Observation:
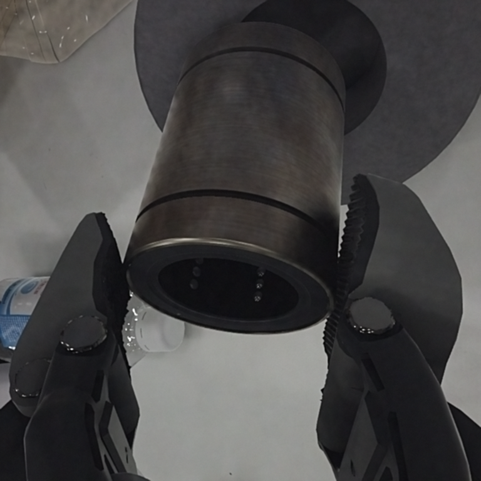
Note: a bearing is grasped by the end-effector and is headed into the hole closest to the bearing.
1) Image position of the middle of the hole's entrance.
(302, 77)
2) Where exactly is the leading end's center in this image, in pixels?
(261, 94)
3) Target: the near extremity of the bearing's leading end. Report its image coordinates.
(271, 21)
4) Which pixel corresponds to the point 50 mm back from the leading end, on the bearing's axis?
(238, 227)
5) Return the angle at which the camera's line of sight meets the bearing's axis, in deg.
43°
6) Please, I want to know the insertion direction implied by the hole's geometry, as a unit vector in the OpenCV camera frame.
[0.14, -0.69, 0.70]
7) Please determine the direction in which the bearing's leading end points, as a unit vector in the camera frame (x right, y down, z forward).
[0.14, -0.85, 0.50]
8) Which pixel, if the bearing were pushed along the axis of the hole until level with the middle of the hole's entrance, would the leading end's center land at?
(266, 76)
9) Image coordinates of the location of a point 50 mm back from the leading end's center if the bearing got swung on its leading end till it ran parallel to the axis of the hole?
(238, 194)
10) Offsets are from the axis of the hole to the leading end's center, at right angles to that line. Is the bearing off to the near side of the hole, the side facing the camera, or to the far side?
far
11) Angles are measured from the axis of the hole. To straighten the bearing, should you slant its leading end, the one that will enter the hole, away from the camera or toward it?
away
